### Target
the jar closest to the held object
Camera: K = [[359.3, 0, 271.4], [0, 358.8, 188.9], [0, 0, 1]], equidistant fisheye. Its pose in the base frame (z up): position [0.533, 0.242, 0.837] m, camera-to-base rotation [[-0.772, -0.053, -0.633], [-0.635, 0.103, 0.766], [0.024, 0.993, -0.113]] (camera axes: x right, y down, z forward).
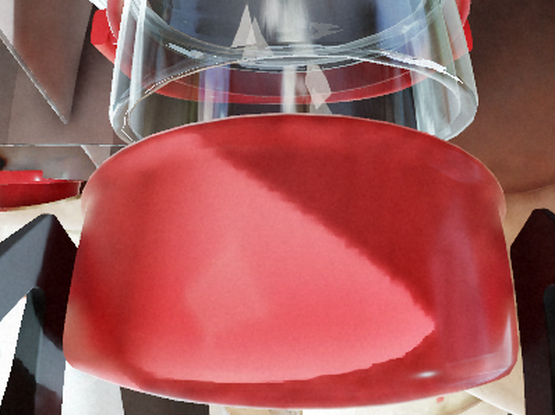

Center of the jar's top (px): (294, 136)
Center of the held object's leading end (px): (292, 243)
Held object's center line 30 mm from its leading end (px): (290, 356)
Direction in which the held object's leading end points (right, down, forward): [0.03, -0.89, 0.46]
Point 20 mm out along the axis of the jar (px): (297, 208)
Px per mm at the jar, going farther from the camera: 0.9
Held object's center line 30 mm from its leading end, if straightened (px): (295, 350)
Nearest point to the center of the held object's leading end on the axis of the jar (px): (298, 243)
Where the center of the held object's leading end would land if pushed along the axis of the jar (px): (289, 137)
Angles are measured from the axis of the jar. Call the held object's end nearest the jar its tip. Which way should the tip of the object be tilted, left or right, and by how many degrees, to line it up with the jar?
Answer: Left, 2 degrees
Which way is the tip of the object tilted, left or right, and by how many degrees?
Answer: Right, 2 degrees
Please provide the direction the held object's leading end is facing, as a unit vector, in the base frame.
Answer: [-0.27, 0.24, -0.93]
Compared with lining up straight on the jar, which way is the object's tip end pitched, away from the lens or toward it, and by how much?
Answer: Away from the lens, 21°
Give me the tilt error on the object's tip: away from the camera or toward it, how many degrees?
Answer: Away from the camera, 21°
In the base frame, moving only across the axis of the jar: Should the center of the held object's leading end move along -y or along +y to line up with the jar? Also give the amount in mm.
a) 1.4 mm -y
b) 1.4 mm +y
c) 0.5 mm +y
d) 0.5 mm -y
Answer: a
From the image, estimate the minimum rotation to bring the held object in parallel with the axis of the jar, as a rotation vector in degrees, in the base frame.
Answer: [-14, -16, 0]
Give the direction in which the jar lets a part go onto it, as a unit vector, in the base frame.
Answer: [0.00, 0.00, -1.00]
